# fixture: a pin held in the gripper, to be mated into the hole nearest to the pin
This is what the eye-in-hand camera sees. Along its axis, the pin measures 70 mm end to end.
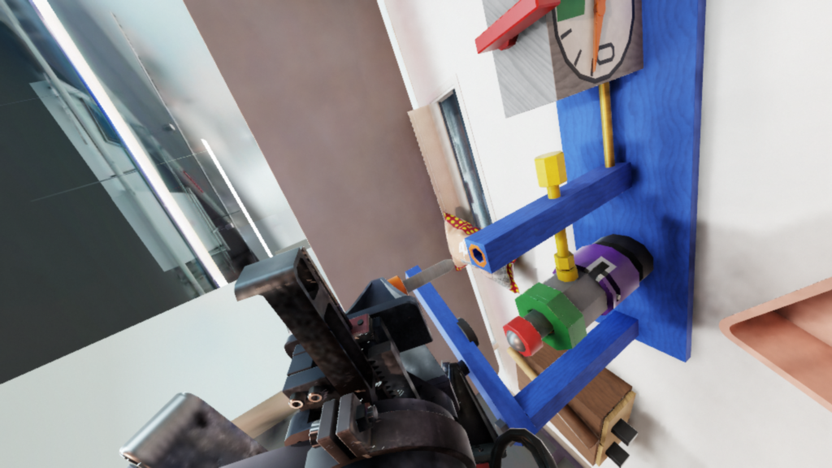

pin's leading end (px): (452, 262)
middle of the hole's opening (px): (477, 255)
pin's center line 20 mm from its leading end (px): (431, 273)
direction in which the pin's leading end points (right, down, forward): [0.88, -0.40, 0.27]
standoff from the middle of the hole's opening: 21.1 mm
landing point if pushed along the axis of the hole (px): (473, 251)
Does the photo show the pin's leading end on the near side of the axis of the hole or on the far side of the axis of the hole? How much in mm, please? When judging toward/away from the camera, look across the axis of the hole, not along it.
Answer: 2.1 mm to the far side
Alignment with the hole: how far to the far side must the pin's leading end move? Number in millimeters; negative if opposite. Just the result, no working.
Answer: -2.1
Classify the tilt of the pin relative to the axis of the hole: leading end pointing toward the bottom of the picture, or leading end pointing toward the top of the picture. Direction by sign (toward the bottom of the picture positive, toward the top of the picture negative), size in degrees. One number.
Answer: 2
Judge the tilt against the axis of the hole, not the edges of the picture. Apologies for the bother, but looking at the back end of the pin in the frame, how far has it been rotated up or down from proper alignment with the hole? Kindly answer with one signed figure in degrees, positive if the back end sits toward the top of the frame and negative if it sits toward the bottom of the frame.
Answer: +2°
